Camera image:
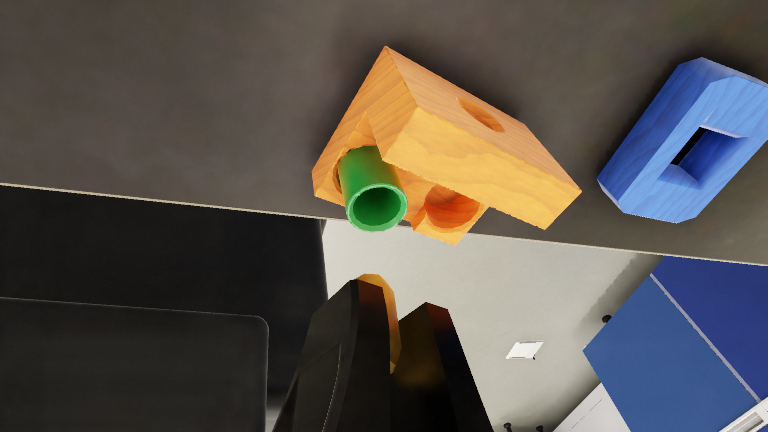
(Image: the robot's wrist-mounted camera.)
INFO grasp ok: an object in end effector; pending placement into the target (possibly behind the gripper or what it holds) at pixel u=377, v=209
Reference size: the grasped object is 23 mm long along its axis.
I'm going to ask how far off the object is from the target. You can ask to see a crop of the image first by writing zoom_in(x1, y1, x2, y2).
zoom_in(250, 160, 410, 320)
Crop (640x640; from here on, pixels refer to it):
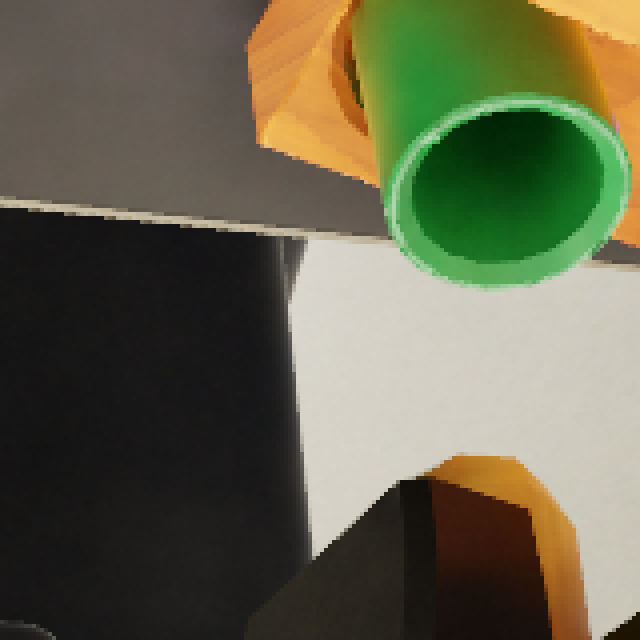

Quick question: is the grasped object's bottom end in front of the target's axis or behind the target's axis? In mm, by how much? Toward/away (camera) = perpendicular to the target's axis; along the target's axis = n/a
1.1 mm behind

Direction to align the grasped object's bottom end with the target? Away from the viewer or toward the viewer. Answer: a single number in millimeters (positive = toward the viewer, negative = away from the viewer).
1.1

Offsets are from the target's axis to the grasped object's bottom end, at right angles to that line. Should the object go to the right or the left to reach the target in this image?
The right

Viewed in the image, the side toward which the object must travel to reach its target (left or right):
Right

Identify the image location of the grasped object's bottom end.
(474, 496)

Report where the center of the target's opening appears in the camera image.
(511, 198)

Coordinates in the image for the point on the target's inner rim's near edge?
(492, 114)

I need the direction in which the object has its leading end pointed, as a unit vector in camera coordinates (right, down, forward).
[-0.09, -0.66, 0.74]

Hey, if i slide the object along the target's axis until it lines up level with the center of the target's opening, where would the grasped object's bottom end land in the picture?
(417, 234)
